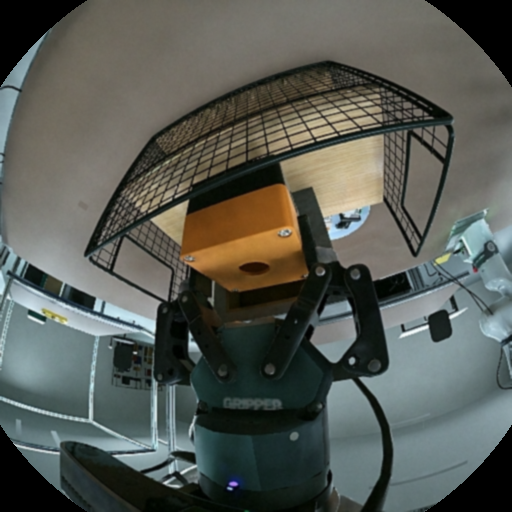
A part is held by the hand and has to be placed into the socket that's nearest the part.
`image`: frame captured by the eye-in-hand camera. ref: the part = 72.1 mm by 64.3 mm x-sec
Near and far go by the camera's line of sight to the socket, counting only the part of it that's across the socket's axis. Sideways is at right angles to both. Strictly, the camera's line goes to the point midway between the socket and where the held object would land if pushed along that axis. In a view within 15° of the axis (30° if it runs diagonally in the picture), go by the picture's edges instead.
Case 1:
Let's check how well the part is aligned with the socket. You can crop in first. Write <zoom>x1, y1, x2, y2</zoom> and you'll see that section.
<zoom>200, 180, 380, 360</zoom>
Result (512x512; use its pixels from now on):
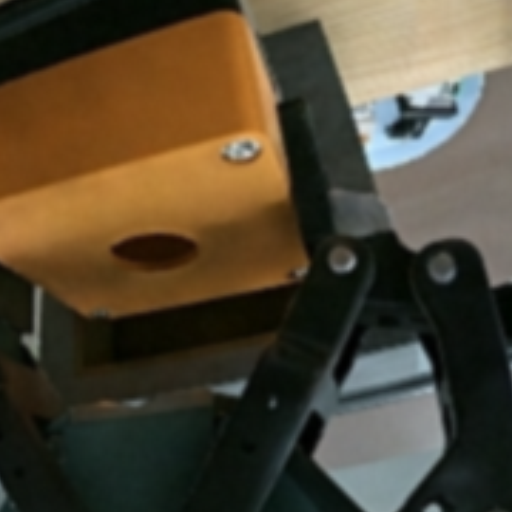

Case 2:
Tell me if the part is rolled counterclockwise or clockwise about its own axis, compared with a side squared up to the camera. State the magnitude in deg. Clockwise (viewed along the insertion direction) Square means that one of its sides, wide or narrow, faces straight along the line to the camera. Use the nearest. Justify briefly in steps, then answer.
Across its leading end, its midline runs from (95, 230) to (298, 181)
Square to the camera, that would run from (105, 269) to (279, 144)
So it's rolled about 26° clockwise
Final answer: Clockwise, 26°

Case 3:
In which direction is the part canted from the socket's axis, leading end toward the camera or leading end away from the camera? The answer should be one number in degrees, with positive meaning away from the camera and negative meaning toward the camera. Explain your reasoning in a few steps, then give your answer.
If it were straight, the part would be seen about 38° from end-on
It's seen about 33° from end-on
Its tail end leans 38 - 33 = 5° toward the camera, so its leading end points away from the camera
Final answer: 5

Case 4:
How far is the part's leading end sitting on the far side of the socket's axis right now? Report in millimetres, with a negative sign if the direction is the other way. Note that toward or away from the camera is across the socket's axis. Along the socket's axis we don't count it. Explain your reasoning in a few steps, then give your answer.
Leading end at (192, 207), socket at (189, 245)
Gap along the axis ≈ 5.3 mm
Pushed straight in, it lands at (198, 215)
Its miss has a component of 18.8 px away from the camera
Scale that way ≈ 2.53 px/mm
Offset = 18.8 / 2.53 = 7.4 mm
Final answer: 7.4

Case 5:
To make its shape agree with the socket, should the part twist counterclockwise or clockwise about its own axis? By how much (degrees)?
Counterclockwise, 1°

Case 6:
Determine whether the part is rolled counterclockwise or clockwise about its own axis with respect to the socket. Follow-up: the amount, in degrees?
Clockwise, 1°

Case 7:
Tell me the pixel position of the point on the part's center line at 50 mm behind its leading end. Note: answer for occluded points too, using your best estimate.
(129, 119)

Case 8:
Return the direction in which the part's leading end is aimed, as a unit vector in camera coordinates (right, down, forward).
[0.36, 0.43, 0.83]

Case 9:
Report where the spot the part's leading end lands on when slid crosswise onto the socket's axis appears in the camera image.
(183, 237)
